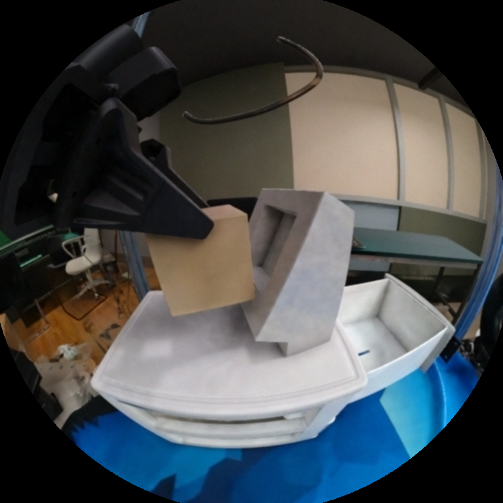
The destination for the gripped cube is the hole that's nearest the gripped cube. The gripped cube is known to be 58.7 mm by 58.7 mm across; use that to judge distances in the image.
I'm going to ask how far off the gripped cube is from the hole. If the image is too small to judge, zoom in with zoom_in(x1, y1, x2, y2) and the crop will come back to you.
zoom_in(130, 150, 340, 360)
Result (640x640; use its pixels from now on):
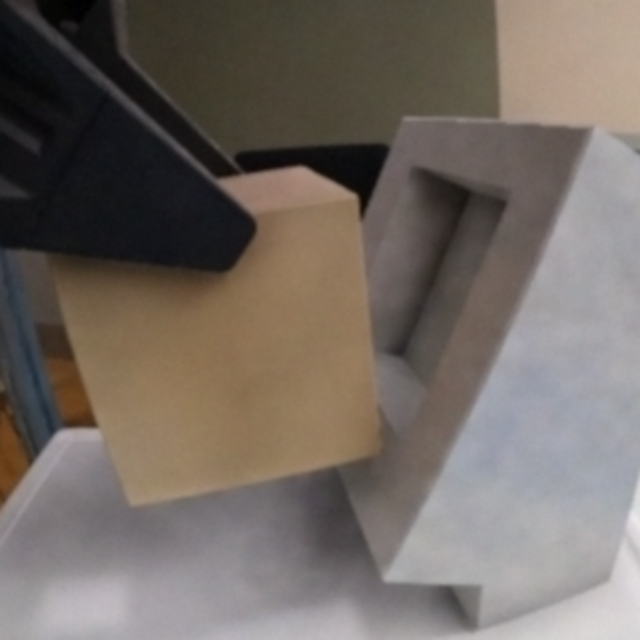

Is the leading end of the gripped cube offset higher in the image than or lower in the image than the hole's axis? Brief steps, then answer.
Leading end at [337, 293], hole at [409, 282]
Gap along the axis ≈ 16.9 mm
Pushed straight in, it lands at [396, 311]
Its miss has a component of 31.6 px toward the bottom of the picture
Scale that way ≈ 3.85 px/mm
Offset = 31.6 / 3.85 = 8.2 mm
Final answer: Lower

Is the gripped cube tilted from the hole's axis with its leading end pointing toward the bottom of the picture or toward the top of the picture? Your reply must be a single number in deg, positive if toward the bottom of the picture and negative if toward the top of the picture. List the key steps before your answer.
Leading end at [337, 293]
50 mm back along its center line: [140, 331]
If it were straight, that would be at [142, 233]
The difference has a component of 96.6 px toward the bottom of the picture
At about 4.2 px/mm, that's 96.6 / 4.2 = 23.0 mm
Its back end leans asin(23.0 / 50) = 27° that way, so its leading end points toward the top of the picture
Final answer: -27

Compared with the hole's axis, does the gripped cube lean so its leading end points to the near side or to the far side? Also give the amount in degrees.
5 degrees to the near side
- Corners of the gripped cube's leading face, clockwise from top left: [303, 165], [358, 194], [383, 454], [326, 350]
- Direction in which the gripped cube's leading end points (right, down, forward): [0.95, -0.19, 0.24]
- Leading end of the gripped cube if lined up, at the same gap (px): [349, 262]
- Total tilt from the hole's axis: 28 degrees
